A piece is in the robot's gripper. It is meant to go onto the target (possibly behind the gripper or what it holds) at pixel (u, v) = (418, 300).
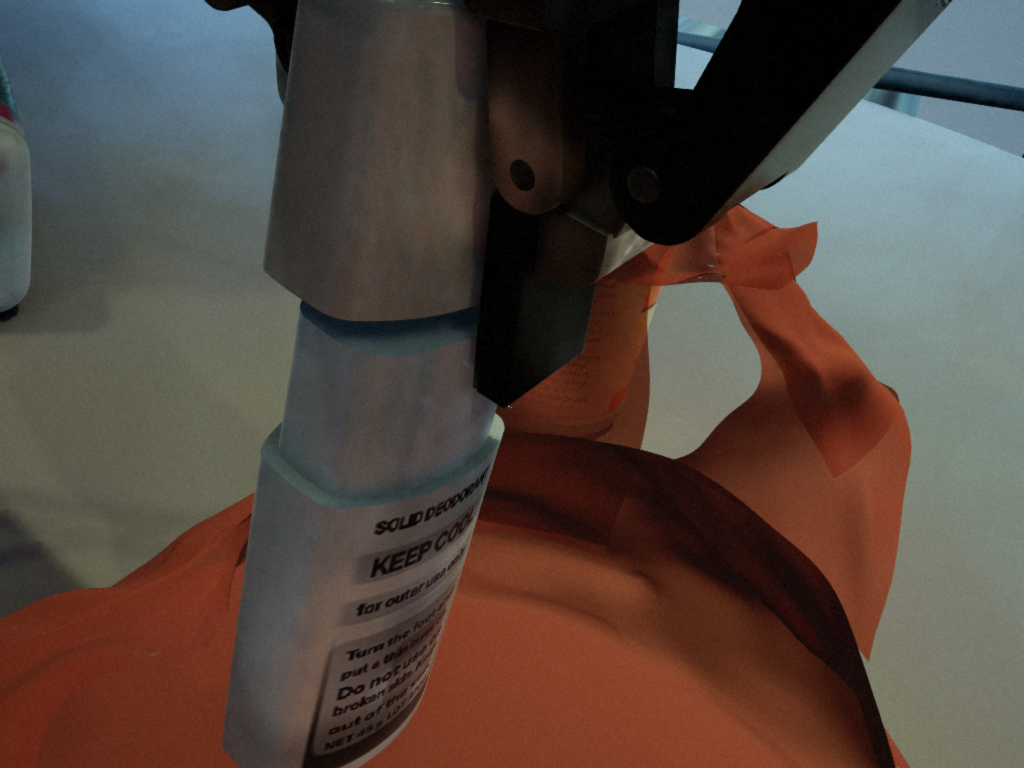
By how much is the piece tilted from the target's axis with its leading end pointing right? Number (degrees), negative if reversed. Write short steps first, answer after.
Leading end at (403, 261)
30 mm back along its center line: (441, 76)
If it were straight, that would be at (440, 75)
The difference has a component of 0.7 px right
At about 7.08 px/mm, that's 0.7 / 7.08 = 0.1 mm
Its back end leans asin(0.1 / 30) = 0° that way
Final answer: 0
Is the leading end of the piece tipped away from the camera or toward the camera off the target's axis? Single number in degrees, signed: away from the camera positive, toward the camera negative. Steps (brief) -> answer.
If it were straight, the piece would be seen about 64° from end-on
It's seen about 64° from end-on
Its back end leans 64 - 64 = 0°
Final answer: 0
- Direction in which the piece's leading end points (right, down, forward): [-0.23, 0.82, 0.52]
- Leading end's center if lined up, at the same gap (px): (424, 268)
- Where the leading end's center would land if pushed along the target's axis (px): (397, 293)
